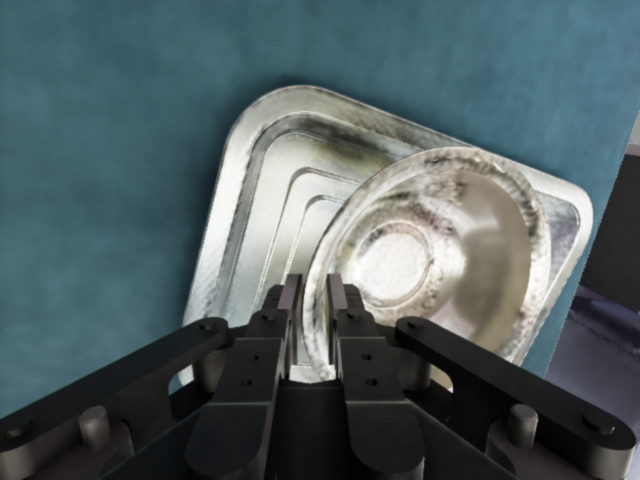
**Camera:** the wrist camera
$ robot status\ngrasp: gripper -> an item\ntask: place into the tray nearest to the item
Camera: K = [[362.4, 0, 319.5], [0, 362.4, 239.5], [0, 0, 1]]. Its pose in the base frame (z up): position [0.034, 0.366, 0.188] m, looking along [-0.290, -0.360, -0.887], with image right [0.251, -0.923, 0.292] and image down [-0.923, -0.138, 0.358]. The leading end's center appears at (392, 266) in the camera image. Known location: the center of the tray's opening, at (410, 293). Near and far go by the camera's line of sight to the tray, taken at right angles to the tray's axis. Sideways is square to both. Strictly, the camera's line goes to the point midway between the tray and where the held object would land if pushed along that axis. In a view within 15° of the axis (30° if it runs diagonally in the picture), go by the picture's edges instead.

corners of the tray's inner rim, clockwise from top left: (266, 97), (592, 211), (489, 402), (189, 393)
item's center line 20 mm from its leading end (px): (412, 278)
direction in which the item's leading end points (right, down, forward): [-0.33, -0.25, 0.91]
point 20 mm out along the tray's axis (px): (428, 311)
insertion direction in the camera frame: [-0.29, -0.36, 0.89]
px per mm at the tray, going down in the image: 1.7
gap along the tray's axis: 4.9 mm
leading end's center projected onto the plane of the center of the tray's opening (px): (388, 262)
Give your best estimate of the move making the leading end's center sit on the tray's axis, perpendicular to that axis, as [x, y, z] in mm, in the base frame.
[-18.3, -22.2, 0.0]
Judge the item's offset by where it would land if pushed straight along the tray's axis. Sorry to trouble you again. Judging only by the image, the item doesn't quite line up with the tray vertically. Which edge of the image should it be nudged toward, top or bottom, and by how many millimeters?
Bottom, 4.7 mm
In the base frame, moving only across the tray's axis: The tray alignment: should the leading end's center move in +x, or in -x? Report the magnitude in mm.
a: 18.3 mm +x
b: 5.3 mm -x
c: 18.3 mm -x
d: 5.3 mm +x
c
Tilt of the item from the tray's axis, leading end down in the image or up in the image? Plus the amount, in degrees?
down, 6°
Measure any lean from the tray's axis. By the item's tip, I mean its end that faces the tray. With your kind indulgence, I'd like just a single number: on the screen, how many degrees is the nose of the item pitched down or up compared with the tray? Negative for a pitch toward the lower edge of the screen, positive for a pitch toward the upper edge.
-6°
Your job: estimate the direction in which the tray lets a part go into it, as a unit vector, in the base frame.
[0.00, 0.00, -1.00]
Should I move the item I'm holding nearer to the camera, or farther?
I should move it farther.
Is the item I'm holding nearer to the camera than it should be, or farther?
It's nearer than it should be.
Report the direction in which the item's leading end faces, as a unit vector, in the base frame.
[-0.12, 0.01, -0.99]
